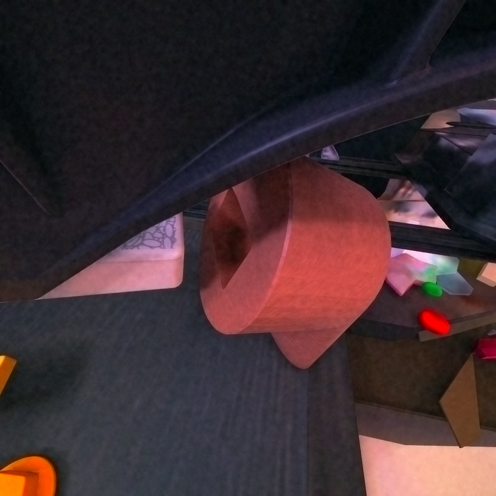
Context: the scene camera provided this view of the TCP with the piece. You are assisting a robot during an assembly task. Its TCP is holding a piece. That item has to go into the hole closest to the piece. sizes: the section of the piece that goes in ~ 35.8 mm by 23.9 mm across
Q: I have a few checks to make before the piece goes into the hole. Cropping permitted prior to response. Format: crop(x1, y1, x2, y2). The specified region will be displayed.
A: crop(80, 160, 280, 360)
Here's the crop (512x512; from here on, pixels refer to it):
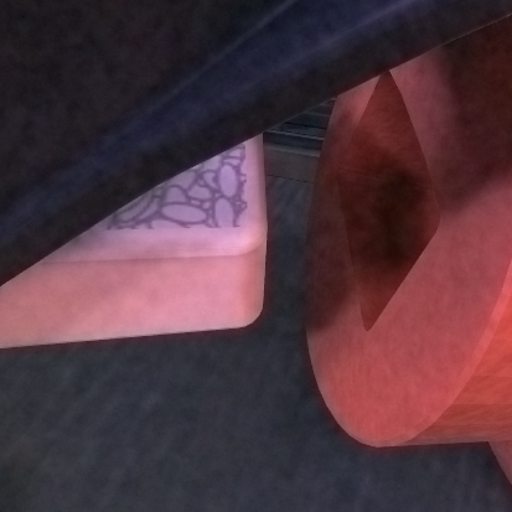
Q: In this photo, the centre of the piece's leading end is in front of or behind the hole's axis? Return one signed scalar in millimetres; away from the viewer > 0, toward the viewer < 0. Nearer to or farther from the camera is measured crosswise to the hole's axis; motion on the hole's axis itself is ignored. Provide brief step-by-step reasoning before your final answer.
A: Leading end at [261, 175], hole at [377, 188]
Gap along the axis ≈ 16.9 mm
Pushed straight in, it lands at [373, 198]
Its miss has a component of 1.9 px away from the viewer
Scale that way ≈ 2.49 px/mm
Offset = 1.9 / 2.49 = 0.8 mm
Answer: +0.8
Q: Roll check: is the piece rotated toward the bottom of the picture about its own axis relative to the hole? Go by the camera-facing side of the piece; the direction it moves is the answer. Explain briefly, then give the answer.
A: Across its leading end, its midline runs from [256, 87] to [267, 287]
Matched to the hole, that would run from [255, 105] to [268, 271]
So it's rolled about 12° toward the bottom of the picture
Answer: Yes
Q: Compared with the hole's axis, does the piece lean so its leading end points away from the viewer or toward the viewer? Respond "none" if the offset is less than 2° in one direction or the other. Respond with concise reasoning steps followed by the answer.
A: If it were straight, the piece would be seen about 80° from end-on
It's seen about 88° from end-on
Its tail end leans 88 - 80 = 8° away from the viewer, so its leading end points toward the viewer
Answer: Toward
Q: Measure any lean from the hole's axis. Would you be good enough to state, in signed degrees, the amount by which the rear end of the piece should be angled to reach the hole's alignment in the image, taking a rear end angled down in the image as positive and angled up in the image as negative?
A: -12°
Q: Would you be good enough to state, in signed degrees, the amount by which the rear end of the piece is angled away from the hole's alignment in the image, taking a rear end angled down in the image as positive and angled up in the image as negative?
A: +12°
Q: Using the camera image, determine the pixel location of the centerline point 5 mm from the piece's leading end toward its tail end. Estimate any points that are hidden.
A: [222, 174]
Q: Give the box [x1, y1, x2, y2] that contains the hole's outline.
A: [335, 58, 446, 337]
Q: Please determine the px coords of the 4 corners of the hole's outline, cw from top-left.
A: [388, 58], [446, 216], [365, 337], [335, 172]
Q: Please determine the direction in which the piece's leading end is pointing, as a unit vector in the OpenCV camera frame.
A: [0.94, -0.03, 0.35]
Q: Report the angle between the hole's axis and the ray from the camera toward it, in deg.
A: 68
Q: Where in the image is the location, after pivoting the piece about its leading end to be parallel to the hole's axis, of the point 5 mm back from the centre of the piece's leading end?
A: [222, 167]
